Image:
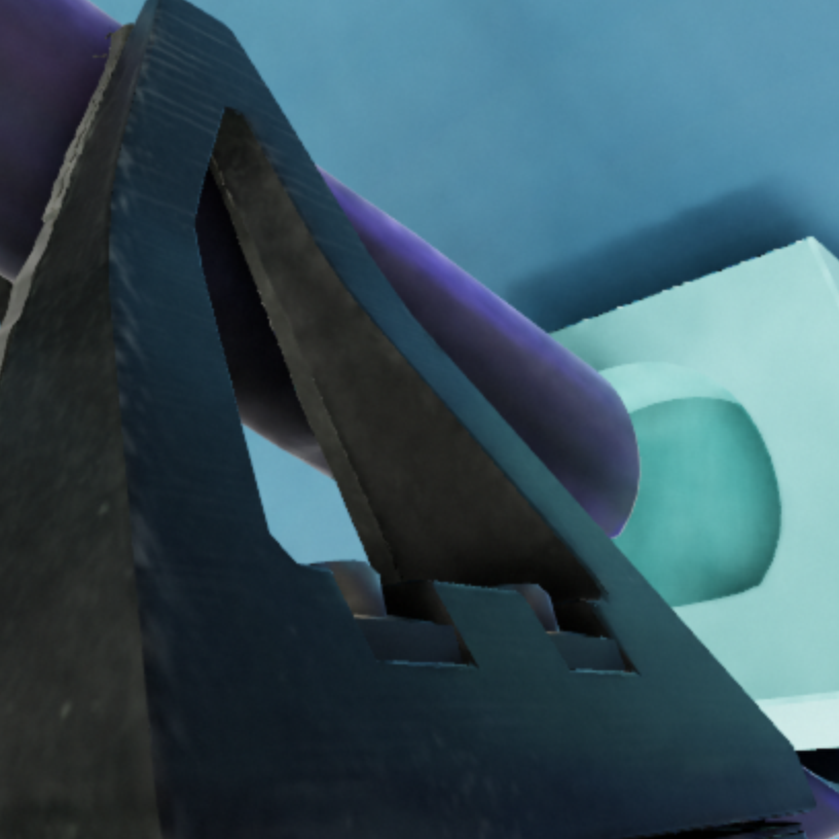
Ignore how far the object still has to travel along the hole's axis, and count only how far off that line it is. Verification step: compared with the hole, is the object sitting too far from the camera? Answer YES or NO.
YES
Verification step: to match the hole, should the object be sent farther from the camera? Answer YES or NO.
NO
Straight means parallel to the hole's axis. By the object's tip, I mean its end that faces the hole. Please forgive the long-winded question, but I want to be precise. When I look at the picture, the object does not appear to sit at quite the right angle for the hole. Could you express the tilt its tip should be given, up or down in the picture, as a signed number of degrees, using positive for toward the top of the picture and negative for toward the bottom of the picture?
+3°
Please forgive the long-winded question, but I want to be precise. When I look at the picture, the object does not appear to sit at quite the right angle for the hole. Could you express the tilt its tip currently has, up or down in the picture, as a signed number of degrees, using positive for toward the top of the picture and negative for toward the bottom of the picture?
-3°
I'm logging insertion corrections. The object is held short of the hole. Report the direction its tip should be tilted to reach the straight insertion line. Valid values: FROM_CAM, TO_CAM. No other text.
FROM_CAM
